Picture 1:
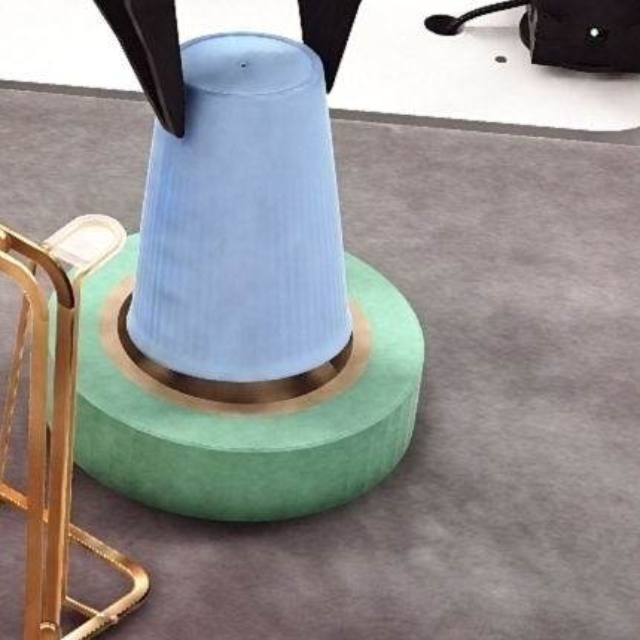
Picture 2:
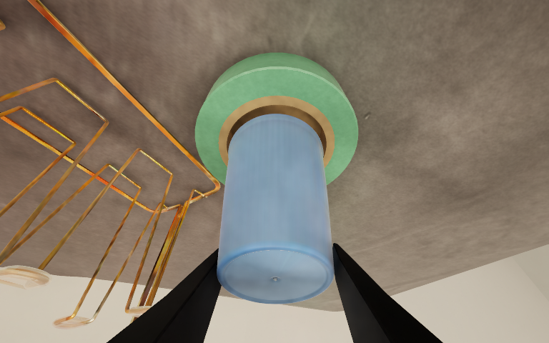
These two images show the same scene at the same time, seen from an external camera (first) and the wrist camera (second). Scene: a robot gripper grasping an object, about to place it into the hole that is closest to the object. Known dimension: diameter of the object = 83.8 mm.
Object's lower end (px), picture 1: (239,324)
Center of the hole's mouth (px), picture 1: (235,330)
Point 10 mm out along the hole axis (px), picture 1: (237,308)
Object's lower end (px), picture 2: (275,158)
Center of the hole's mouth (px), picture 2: (276,151)
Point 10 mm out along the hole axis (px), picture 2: (276,158)
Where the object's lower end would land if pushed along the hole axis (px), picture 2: (275,154)
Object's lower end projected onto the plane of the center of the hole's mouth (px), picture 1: (238,336)
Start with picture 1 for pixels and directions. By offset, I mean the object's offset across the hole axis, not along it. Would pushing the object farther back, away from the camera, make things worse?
No
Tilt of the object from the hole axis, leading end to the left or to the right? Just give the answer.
Right
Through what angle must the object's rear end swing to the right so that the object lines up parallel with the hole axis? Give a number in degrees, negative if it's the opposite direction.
4
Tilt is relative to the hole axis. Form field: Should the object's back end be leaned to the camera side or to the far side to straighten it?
The back end should be leaned 6° to the camera side.
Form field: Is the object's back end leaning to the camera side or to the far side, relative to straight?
The back end leans 6° to the far side.
